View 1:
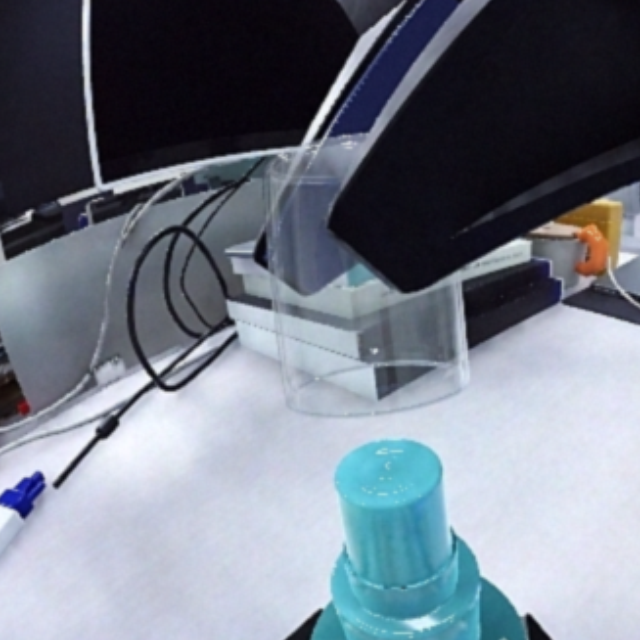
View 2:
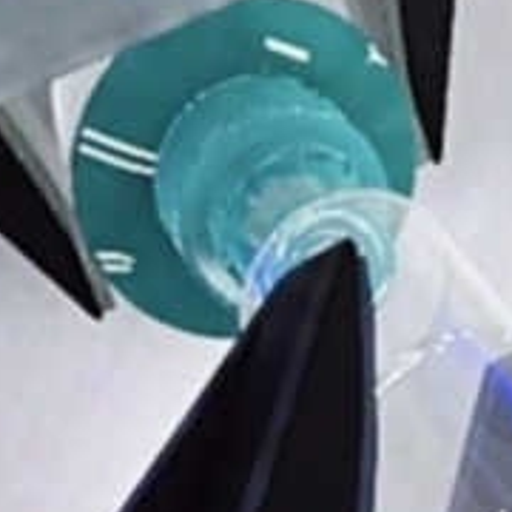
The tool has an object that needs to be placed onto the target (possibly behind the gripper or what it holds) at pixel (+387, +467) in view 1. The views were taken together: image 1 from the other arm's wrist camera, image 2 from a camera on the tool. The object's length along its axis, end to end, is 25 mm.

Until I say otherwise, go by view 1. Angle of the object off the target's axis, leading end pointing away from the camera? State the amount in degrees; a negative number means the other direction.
-12
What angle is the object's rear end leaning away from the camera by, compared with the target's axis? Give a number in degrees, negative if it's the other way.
12
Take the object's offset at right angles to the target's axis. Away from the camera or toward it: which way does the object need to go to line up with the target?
away
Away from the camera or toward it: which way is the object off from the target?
toward
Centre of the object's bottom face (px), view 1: (377, 386)
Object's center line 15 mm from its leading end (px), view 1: (362, 250)
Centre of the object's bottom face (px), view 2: (347, 293)
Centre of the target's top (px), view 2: (328, 267)
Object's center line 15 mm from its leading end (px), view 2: (407, 377)
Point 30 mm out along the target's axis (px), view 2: (404, 373)
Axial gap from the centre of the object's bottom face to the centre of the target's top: 1.30 cm
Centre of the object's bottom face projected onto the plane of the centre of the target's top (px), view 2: (319, 254)
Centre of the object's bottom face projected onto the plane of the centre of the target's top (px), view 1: (388, 476)
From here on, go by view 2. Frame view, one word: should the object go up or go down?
down
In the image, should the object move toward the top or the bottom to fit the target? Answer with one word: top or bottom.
bottom
